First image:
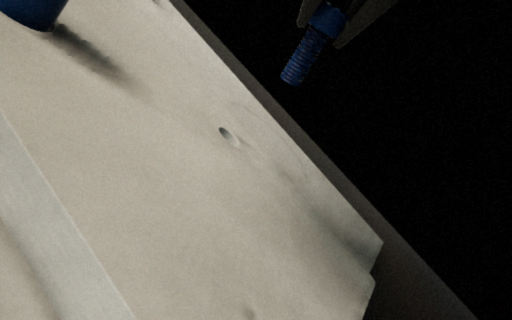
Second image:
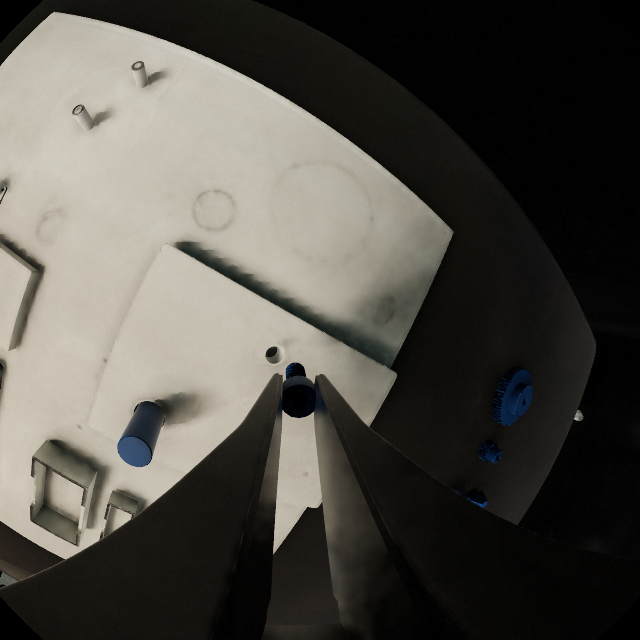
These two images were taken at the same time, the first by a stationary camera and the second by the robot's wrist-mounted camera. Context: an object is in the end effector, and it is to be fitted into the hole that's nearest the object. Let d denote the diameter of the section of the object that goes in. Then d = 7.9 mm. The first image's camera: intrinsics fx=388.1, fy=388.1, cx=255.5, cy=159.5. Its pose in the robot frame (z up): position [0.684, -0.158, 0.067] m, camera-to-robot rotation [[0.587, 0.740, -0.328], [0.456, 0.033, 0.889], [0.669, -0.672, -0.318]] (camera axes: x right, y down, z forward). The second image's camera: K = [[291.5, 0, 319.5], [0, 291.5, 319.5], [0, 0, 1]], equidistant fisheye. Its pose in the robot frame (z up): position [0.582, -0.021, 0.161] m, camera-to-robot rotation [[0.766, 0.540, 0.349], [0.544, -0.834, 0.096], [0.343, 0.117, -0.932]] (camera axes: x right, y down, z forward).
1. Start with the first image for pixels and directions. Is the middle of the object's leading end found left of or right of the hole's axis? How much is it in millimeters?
Right, 2.5 mm
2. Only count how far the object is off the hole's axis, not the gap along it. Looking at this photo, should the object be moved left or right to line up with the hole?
It should be moved left.
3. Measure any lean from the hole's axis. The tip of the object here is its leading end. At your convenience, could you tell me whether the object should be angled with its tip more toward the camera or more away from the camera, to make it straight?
Toward
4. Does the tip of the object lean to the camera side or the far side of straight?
It leans to the far side, by 6°.
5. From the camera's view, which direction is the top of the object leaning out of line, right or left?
Left
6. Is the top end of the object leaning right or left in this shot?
Left.
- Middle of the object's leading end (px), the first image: (289, 81)
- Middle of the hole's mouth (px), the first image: (228, 135)
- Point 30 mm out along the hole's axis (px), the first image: (284, 76)
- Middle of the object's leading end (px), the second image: (295, 370)
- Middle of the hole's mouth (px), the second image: (274, 355)
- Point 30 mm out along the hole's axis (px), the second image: (288, 372)
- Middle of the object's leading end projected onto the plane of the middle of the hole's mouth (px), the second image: (279, 354)
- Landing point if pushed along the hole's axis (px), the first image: (233, 140)
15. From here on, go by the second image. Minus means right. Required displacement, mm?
2.6 mm
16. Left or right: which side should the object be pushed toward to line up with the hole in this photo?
left
